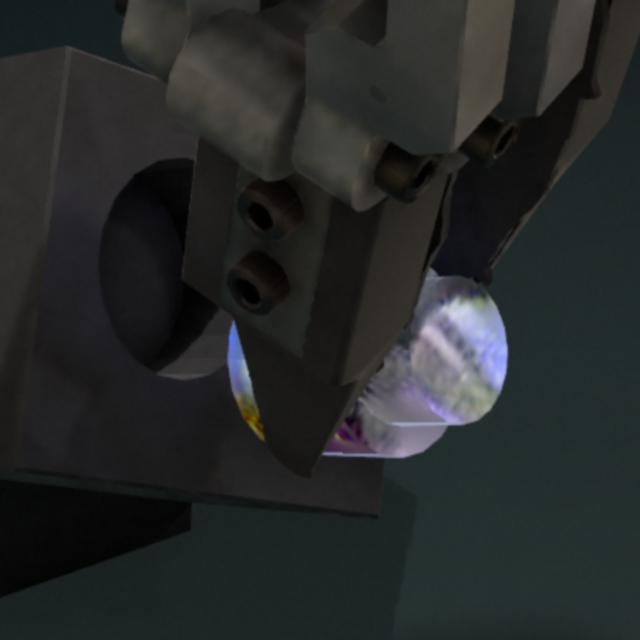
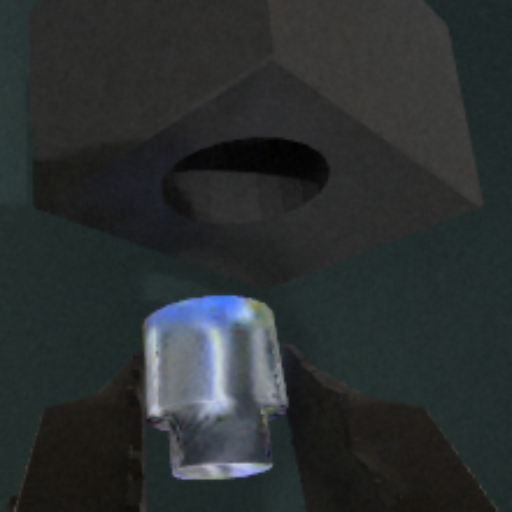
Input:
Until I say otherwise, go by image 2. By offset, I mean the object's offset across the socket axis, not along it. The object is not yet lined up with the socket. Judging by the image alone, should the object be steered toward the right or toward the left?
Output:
Toward the right

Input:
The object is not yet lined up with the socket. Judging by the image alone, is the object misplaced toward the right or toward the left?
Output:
Toward the left

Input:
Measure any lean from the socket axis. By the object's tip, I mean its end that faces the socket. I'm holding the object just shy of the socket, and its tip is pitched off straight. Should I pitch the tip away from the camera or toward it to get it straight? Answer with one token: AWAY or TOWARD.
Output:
TOWARD

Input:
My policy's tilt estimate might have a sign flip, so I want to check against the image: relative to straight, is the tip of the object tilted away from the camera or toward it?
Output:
The tip is tilted away from the camera.

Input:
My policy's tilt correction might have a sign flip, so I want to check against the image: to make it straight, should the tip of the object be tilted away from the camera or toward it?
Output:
The tip should be tilted toward the camera.

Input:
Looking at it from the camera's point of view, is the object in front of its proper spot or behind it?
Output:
behind
